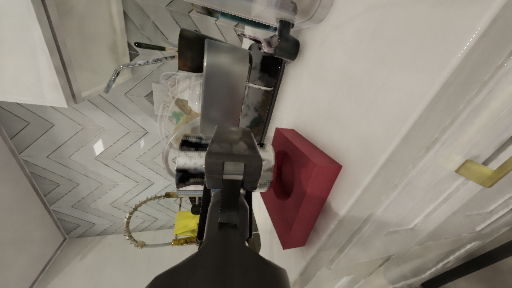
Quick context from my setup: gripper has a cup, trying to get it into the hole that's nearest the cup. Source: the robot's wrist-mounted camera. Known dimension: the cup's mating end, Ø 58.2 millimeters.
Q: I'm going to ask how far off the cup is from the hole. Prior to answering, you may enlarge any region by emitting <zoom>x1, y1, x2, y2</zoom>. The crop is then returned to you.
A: <zoom>180, 90, 350, 260</zoom>
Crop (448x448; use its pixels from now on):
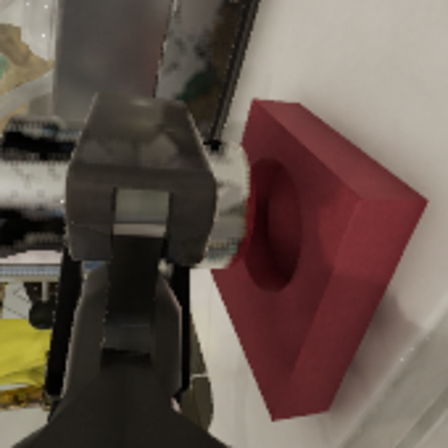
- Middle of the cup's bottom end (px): (238,203)
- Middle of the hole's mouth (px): (265,223)
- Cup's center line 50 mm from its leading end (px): (128,199)
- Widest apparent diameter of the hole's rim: 137 px
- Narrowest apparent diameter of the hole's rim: 64 px
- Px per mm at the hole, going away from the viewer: 1.0
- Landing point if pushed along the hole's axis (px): (268,204)

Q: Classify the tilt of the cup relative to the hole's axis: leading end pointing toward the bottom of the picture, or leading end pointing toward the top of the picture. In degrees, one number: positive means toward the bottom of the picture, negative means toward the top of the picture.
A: 1

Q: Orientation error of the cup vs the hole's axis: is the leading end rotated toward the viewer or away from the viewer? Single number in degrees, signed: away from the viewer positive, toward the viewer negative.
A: -7

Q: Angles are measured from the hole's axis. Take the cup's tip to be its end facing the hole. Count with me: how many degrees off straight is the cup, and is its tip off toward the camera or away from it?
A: 7 degrees, toward the camera.

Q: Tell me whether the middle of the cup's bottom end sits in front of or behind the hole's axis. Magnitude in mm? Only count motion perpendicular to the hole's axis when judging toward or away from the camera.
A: Can't tell exactly from this view: probably between 9.0 mm in front and 2.0 mm behind. I'd look again from closer, or from another side.
